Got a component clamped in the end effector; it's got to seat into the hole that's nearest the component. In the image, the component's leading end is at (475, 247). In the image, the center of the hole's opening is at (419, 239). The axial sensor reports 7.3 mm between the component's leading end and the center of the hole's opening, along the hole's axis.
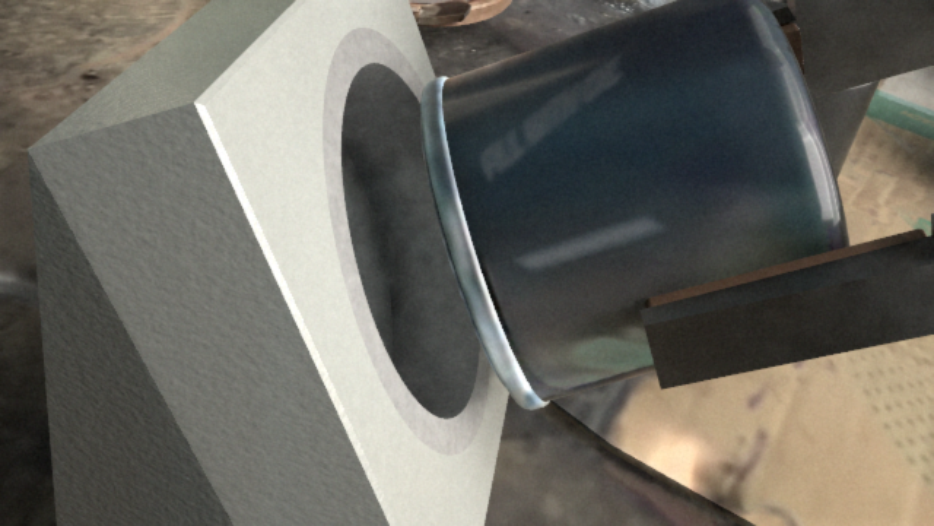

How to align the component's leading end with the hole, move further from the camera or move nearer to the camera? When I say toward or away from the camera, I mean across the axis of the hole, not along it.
Nearer
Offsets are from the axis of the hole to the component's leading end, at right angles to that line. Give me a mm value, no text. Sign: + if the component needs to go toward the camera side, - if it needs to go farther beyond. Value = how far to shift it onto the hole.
11.3
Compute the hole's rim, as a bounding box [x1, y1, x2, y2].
[341, 64, 479, 418]
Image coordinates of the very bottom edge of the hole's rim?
(458, 414)
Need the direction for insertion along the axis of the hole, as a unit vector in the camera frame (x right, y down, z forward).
[-0.94, 0.20, 0.28]
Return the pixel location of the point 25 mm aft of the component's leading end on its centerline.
(596, 209)
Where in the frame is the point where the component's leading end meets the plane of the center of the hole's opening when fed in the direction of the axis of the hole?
(441, 254)
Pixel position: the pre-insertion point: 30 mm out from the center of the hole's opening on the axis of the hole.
(571, 205)
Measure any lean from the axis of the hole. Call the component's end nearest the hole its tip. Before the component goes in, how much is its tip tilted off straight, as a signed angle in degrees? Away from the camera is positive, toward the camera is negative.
-6°
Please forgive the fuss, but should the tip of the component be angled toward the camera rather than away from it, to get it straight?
No
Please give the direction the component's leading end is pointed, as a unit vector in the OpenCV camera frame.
[-0.94, 0.29, 0.18]
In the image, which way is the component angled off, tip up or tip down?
Tip down
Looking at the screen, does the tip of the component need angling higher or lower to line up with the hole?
Higher
